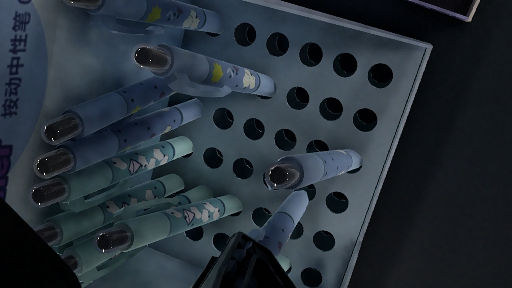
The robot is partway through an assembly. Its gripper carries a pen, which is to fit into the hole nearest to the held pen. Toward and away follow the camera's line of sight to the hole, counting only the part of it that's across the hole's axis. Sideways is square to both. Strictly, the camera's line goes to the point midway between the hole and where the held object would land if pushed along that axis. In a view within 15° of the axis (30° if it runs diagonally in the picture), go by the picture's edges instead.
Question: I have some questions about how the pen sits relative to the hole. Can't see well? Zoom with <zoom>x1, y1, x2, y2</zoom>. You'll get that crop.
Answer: <zoom>250, 150, 350, 250</zoom>
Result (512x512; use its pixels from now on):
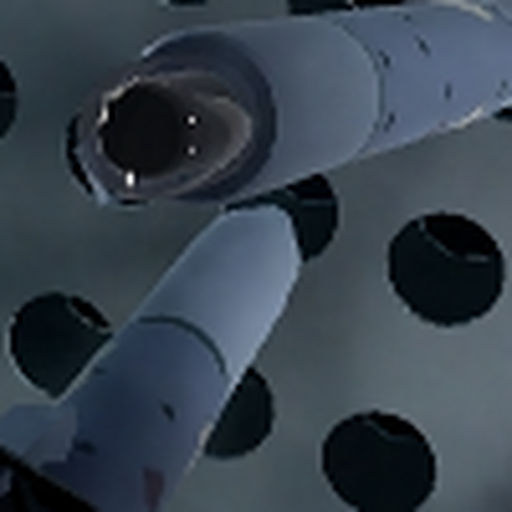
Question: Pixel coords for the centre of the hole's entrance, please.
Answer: (280, 210)
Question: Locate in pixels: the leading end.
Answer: (277, 218)
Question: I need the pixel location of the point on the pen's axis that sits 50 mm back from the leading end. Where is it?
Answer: (165, 376)
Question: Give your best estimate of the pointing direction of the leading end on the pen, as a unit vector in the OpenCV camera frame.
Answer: [0.27, -0.17, 0.95]
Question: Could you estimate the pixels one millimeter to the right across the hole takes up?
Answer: 10.2
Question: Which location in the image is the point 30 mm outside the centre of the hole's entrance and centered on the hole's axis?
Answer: (215, 315)
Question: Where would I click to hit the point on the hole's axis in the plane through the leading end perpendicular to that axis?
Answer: (274, 220)
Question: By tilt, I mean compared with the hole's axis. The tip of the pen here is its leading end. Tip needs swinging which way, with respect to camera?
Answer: Toward the camera.
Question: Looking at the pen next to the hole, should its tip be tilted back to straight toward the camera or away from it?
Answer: Its tip should be tilted back toward the camera.
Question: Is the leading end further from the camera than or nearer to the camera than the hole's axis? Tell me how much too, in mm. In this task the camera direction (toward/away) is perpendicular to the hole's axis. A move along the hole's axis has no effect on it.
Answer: nearer, 0.4 mm
